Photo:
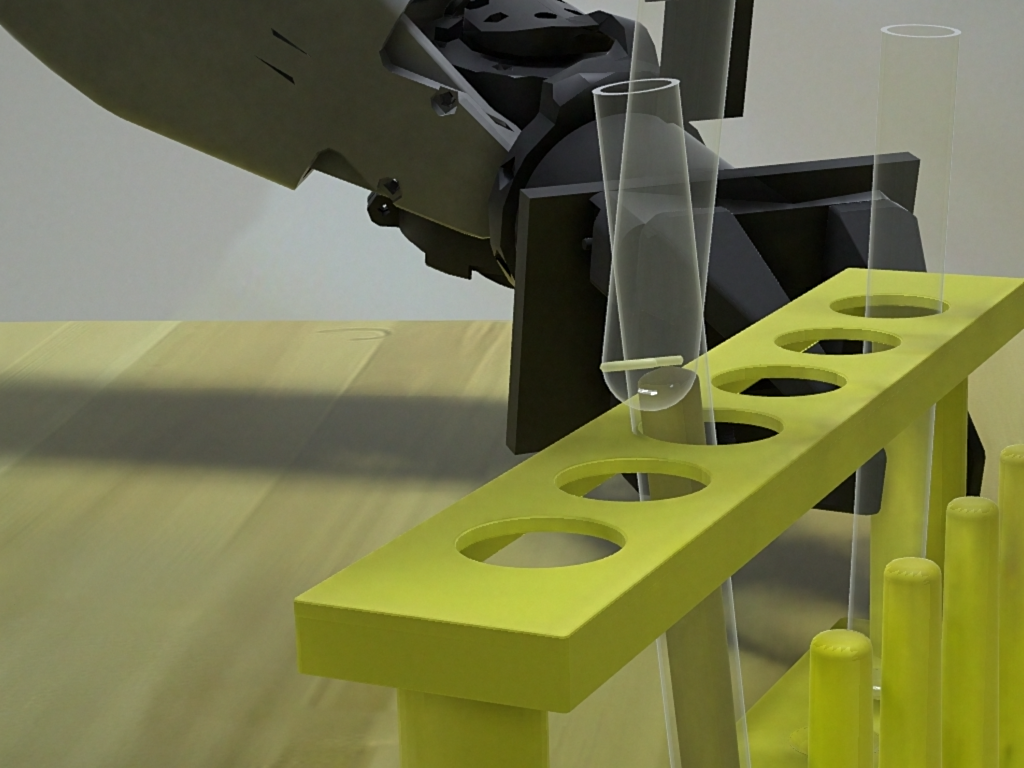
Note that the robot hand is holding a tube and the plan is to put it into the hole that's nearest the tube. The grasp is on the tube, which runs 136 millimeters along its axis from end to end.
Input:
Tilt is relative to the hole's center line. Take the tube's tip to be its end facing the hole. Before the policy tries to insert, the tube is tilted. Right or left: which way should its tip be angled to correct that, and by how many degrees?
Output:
Right, 6 degrees

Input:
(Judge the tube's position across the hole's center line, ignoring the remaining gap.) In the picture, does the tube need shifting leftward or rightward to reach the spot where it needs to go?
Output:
It needs shifting leftward.

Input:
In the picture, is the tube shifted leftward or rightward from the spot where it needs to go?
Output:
It's shifted rightward.

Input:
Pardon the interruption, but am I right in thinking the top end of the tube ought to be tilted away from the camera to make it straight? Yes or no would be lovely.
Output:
No

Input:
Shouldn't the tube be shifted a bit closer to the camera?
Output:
Yes

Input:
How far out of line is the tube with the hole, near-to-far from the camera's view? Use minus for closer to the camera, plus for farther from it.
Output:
+1.8 mm
